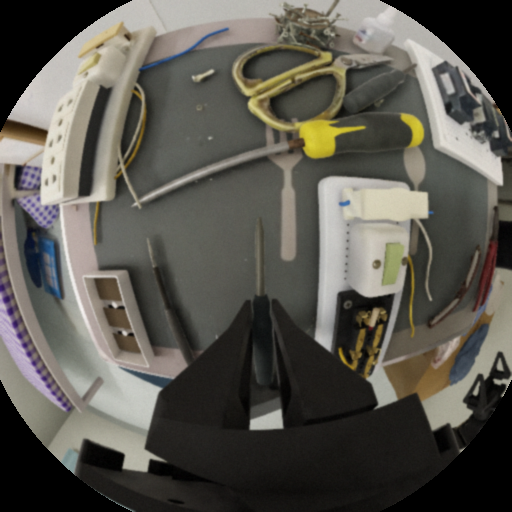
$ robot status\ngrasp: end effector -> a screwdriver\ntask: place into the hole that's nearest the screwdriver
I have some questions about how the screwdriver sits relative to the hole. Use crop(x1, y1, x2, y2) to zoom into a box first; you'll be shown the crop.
crop(220, 330, 320, 430)
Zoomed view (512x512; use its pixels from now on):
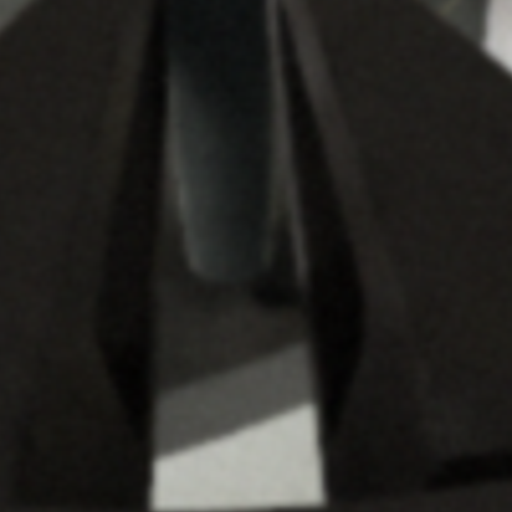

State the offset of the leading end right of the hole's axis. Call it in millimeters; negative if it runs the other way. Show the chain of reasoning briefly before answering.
Leading end at x=230, y=267, hole at x=283, y=268
Gap along the axis ≈ 0.8 mm
Pushed straight in, it lands at x=230, y=270
Its miss has a component of 52.5 px left
Scale that way ≈ 7.55 px/mm
Offset = 52.5 / 7.55 = 7.0 mm
So: -7.0

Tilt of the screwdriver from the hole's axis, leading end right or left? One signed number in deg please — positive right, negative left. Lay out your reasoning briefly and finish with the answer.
Leading end at x=230, y=267
30 mm back along its center line: x=224, y=87
If it were straight, that would be at x=224, y=110
The difference has a component of 1.5 px left
At about 8.55 px/mm, that's 1.5 / 8.55 = 0.2 mm
Its tail end leans asin(0.2 / 30) = 0° that way
So: 0

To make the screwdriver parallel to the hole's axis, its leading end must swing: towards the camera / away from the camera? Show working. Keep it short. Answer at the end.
Leading end at x=230, y=267
30 mm back along its center line: x=224, y=87
If it were straight, that would be at x=224, y=110
The difference has a component of 24.7 px away from the camera
At about 5.48 px/mm, that's 24.7 / 5.48 = 4.5 mm
Its tail end leans asin(4.5 / 30) = 9° that way, so its leading end points towards the camera
So: away
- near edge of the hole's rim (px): x=284, y=308
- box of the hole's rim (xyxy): [230, 231, 335, 308]
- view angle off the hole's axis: 39°
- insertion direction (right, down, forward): [0.05, 0.97, 0.25]
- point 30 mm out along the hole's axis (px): x=285, y=112
